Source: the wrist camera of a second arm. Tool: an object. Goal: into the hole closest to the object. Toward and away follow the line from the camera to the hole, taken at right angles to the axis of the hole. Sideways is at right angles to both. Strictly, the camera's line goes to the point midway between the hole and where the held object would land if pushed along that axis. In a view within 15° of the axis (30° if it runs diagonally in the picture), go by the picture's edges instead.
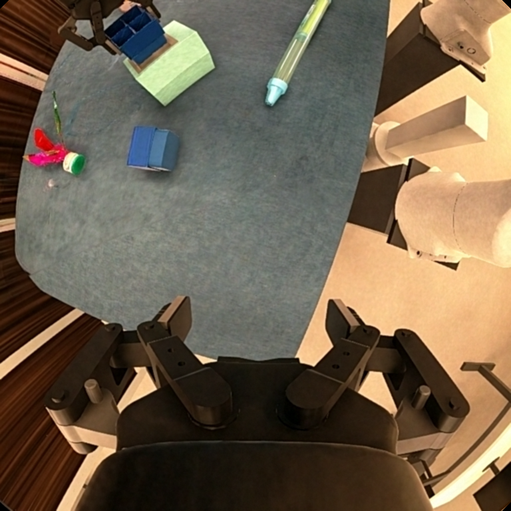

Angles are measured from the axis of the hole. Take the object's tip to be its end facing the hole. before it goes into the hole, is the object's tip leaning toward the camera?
no
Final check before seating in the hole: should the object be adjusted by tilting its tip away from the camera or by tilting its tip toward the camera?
It should be adjusted by tilting its tip 19° toward the camera.
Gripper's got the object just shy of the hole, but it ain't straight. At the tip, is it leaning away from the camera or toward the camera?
Away
